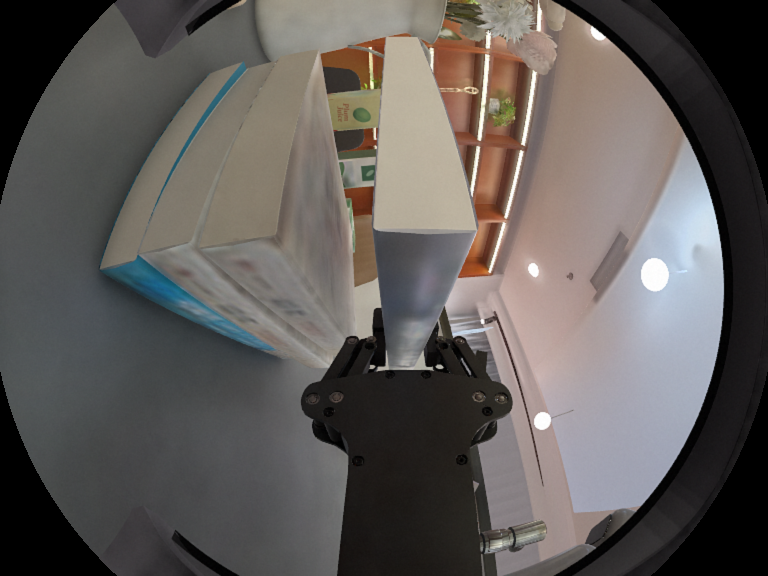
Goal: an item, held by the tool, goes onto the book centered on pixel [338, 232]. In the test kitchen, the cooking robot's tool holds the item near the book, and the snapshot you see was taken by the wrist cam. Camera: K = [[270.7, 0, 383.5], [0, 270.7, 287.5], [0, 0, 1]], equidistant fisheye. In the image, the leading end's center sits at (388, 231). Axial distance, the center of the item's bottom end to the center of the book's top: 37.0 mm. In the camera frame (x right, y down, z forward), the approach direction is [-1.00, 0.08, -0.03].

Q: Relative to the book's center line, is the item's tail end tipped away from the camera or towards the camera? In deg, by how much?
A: towards, 5 deg

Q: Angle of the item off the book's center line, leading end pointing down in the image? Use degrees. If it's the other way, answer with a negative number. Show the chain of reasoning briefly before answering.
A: Leading end at (388, 231)
20 mm back along its center line: (416, 231)
If it were straight, that would be at (416, 229)
The difference has a component of 2.0 px down in the image
At about 1.4 px/mm, that's 2.0 / 1.4 = 1.4 mm
Its tail end leans asin(1.4 / 20) = 4° that way, so its leading end points up in the image
Final answer: -4

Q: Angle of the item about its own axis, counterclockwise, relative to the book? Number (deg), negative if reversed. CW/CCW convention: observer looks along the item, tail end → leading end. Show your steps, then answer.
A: Across its leading end, its midline runs from (386, 352) to (389, 158)
Matched to the book, that would run from (386, 353) to (389, 154)
So it's rolled about 3° clockwise
Final answer: -3
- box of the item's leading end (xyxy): [371, 36, 391, 375]
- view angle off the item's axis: 89 deg
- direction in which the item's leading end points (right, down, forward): [-1.00, 0.00, 0.04]
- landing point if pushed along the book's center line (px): (336, 236)
